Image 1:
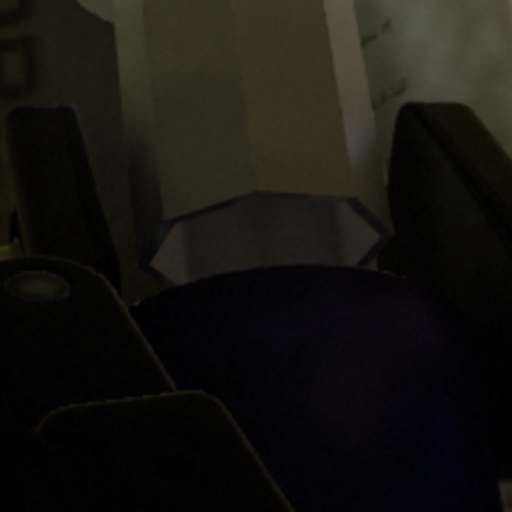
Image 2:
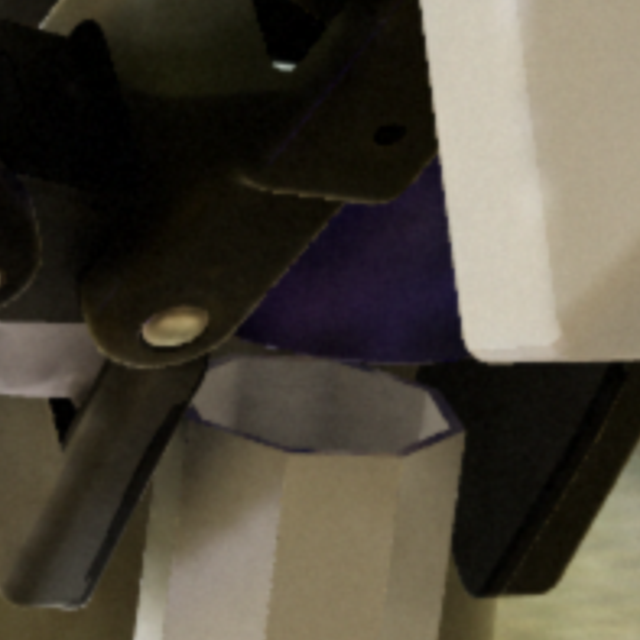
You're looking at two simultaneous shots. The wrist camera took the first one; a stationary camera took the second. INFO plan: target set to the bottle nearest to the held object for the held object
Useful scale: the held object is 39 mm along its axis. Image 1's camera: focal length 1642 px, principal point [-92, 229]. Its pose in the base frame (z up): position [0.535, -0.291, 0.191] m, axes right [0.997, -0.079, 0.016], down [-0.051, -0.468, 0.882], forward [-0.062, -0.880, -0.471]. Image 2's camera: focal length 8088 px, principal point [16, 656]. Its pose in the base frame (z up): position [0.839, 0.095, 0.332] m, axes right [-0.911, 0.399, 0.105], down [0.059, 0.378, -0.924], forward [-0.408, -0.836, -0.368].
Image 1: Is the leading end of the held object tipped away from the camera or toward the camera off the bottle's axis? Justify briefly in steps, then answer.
Leading end at [271, 359]
10 mm back along its center line: [284, 458]
If it were straight, that would be at [284, 462]
The difference has a component of 3.0 px toward the camera
At about 3.76 px/mm, that's 3.0 / 3.76 = 0.8 mm
Its back end leans asin(0.8 / 10) = 5° that way, so its leading end points away from the camera
Answer: away
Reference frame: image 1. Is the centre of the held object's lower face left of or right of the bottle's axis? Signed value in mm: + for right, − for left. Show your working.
Leading end at [271, 359], bottle at [262, 250]
Gap along the axis ≈ 10.2 mm
Pushed straight on, it lands at [258, 260]
Its miss has a component of 5.9 px left
Scale that way ≈ 10.78 px/mm
Offset = 5.9 / 10.78 = 0.5 mm
Answer: -0.5
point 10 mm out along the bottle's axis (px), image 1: [275, 348]
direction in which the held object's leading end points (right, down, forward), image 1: [0.00, -0.84, 0.54]
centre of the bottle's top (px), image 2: [315, 404]
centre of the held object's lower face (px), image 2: [322, 272]
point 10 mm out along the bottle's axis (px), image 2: [330, 284]
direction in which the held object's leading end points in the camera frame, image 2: [-0.15, 0.89, 0.43]
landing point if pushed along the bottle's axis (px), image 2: [306, 395]
